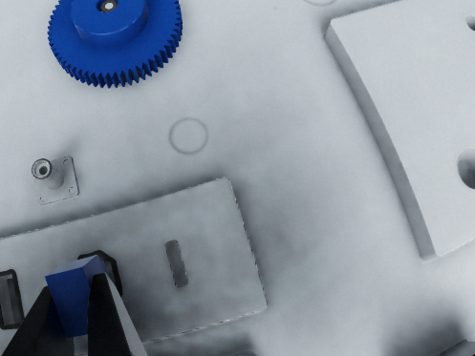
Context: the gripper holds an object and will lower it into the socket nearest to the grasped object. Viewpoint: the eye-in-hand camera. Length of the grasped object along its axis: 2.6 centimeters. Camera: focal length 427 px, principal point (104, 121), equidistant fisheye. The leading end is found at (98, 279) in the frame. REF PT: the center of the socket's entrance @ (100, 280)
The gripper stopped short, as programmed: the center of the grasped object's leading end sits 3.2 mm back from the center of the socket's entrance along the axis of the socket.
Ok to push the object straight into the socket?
No. Swing the object's tail end 2° to the right and 20° toward the top of the picture, pivoting on its leading end. Then push it straight in.
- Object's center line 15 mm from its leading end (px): (85, 292)
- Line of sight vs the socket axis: 14°
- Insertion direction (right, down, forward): [0.23, 0.41, 0.88]
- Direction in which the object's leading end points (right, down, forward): [0.25, 0.08, 0.96]
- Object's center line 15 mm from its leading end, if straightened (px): (87, 276)
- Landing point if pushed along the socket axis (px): (100, 280)
